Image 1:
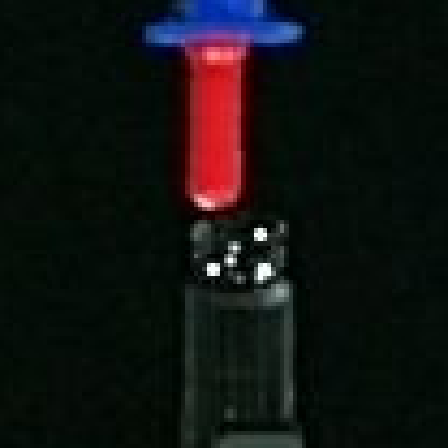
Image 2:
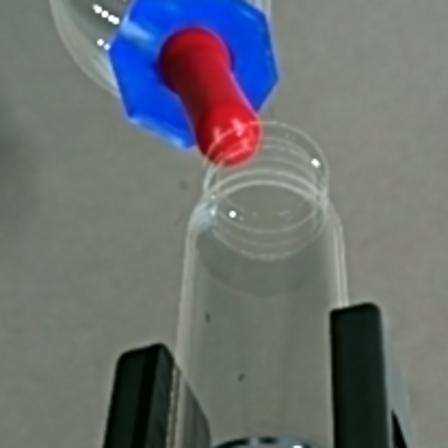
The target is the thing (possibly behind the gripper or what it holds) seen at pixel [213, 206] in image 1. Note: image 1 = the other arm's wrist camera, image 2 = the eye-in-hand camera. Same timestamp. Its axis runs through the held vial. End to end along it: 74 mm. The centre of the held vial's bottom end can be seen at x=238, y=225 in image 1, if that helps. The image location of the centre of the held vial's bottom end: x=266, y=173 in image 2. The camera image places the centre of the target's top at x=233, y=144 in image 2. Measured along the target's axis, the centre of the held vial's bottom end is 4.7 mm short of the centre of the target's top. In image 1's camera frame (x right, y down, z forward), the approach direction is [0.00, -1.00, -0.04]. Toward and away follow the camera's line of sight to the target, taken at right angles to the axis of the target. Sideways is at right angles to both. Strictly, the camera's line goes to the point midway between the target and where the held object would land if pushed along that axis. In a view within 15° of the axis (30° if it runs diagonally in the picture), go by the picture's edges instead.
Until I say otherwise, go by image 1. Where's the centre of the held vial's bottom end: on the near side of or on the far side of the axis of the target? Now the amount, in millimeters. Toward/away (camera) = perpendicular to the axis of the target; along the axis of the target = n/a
2.2 mm to the near side

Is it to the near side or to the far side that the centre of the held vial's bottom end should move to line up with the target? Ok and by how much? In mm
2.2 mm to the far side

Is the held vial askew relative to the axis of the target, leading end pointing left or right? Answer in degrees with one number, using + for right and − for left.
-1

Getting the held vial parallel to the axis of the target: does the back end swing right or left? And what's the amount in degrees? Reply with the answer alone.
1° left

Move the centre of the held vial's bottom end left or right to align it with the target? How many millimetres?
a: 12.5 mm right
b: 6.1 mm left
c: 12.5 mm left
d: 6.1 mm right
b

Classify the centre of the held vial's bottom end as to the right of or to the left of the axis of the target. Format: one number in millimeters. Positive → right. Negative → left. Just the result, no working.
+6.1

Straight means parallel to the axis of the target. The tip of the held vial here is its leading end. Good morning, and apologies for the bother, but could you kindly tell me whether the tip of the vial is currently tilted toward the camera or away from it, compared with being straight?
Toward

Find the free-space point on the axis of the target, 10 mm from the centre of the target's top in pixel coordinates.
x=213, y=245

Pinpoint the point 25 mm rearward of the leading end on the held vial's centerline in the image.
x=238, y=316

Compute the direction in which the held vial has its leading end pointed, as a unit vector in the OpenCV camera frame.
[-0.08, -0.95, -0.31]

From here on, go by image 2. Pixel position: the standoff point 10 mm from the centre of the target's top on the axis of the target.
x=244, y=168

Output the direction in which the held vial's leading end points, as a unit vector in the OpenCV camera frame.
[-0.05, -0.75, 0.66]

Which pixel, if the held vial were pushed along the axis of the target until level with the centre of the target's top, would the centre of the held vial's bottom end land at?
x=260, y=162

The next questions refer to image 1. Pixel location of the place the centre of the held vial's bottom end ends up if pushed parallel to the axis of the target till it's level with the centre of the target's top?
x=238, y=206
